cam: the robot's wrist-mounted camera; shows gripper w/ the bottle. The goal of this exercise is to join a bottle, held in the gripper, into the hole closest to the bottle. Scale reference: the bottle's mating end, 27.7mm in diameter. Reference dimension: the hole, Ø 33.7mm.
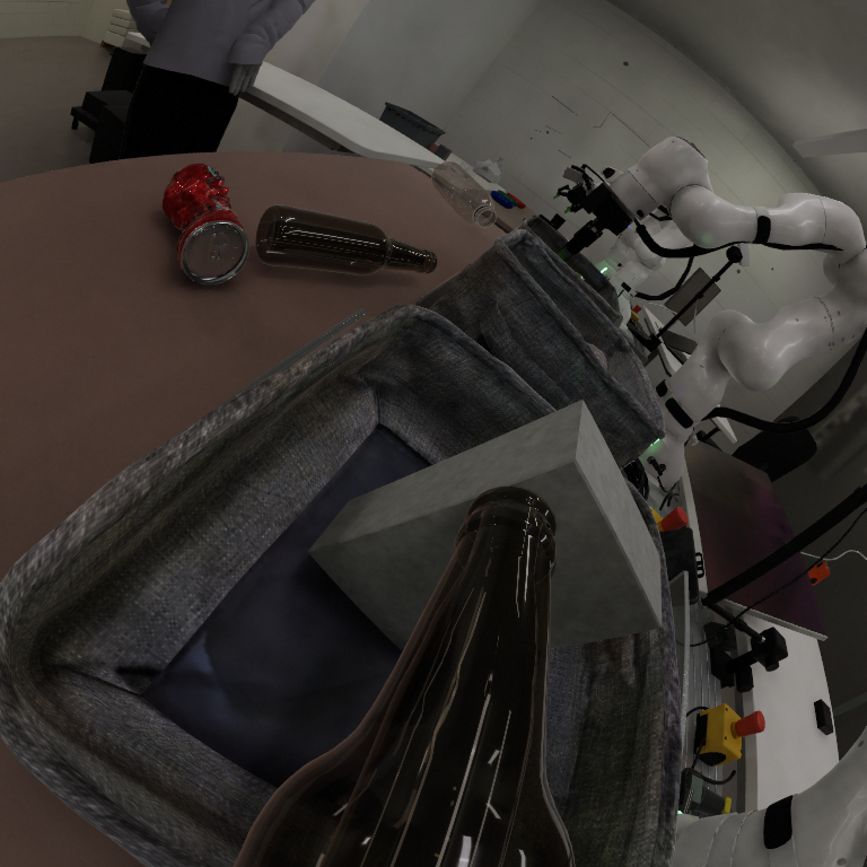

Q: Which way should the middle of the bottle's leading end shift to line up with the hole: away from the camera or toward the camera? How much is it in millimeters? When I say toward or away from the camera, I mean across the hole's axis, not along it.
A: away, 18.5 mm

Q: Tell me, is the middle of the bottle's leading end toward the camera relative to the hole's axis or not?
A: yes
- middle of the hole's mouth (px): (503, 558)
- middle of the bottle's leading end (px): (512, 518)
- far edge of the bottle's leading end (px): (502, 548)
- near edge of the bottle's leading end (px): (522, 484)
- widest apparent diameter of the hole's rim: 105 px
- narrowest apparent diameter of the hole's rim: 72 px
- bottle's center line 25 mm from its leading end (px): (497, 584)
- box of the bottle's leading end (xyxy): [468, 483, 556, 550]
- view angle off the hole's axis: 47 degrees
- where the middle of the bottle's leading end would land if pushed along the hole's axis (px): (513, 515)
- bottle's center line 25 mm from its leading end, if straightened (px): (490, 582)
